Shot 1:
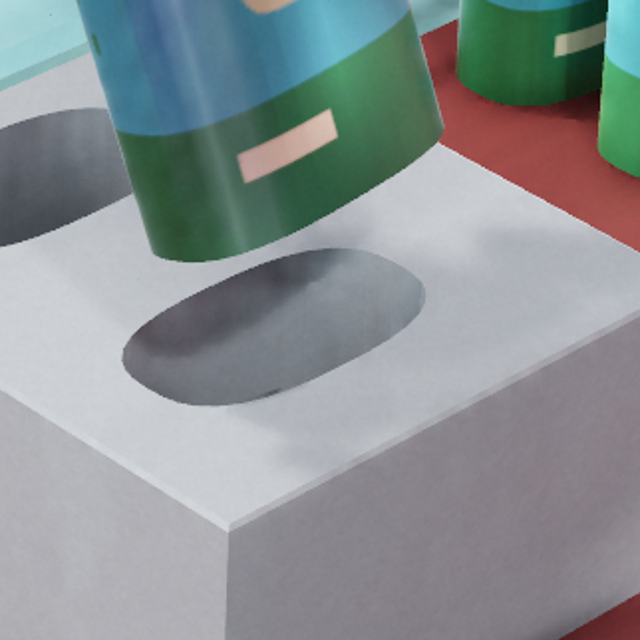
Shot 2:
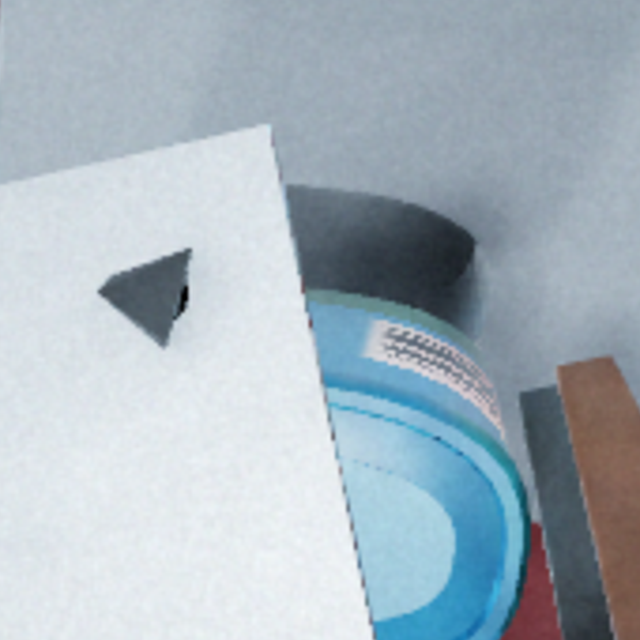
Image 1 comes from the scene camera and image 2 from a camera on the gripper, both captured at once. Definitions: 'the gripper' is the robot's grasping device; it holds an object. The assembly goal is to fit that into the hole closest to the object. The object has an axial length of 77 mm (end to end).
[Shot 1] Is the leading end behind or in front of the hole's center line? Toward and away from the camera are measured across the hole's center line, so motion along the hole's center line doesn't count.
In front
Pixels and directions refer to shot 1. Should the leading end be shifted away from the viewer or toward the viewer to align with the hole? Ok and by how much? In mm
1.9 mm away
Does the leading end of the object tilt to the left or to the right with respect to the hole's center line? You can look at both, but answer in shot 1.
Right
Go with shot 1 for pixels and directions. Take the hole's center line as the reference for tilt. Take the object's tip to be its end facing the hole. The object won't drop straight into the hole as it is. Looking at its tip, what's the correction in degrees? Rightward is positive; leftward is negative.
-17°
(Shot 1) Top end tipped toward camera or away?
away
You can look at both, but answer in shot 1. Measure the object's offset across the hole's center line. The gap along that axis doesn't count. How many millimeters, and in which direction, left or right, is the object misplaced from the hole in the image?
2.0 mm, right
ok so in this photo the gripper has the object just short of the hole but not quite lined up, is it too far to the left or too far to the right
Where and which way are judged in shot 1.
too far to the right
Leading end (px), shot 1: (298, 187)
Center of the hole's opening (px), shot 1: (275, 325)
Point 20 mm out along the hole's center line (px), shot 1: (281, 175)
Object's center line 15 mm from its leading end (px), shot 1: (263, 64)
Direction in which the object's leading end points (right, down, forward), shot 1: [0.25, 0.88, 0.40]
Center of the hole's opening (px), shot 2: (297, 285)
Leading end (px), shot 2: (295, 395)
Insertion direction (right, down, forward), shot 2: [0.01, -0.53, 0.85]
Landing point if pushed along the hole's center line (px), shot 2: (295, 309)
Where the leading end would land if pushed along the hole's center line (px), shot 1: (292, 334)
